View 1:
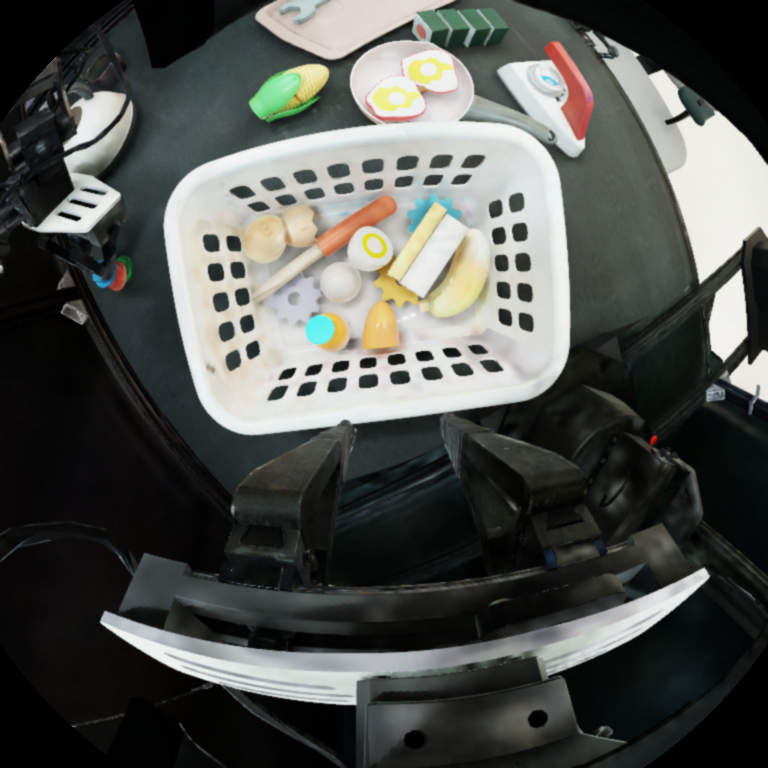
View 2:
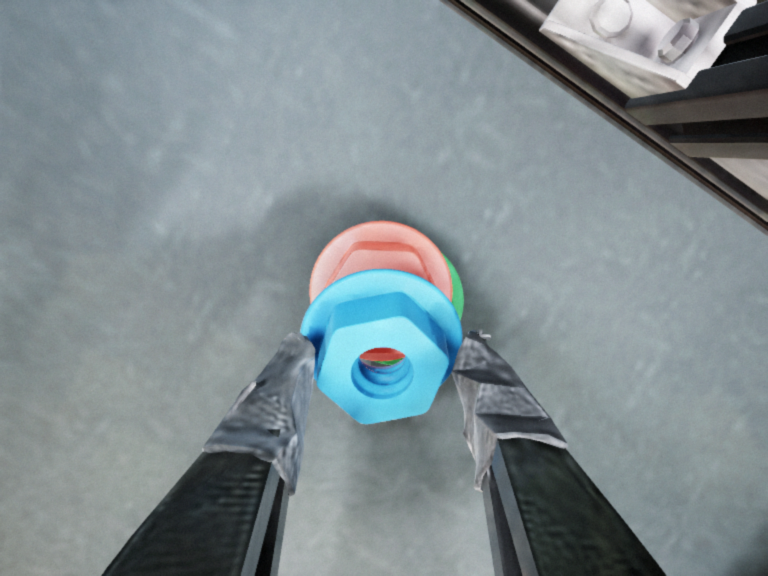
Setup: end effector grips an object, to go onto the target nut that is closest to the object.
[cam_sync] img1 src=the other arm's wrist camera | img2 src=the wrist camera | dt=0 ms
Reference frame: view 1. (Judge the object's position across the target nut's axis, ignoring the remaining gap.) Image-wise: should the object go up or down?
Down
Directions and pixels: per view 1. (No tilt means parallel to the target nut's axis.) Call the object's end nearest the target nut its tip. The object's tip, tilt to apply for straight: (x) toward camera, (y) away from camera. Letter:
x
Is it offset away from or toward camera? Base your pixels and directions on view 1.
Toward
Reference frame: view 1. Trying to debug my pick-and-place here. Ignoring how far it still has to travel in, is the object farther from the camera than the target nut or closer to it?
Closer
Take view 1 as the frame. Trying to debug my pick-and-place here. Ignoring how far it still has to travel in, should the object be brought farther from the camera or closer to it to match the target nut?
Farther
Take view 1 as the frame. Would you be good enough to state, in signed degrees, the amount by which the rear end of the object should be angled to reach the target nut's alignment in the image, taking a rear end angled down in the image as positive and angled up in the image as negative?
+15°
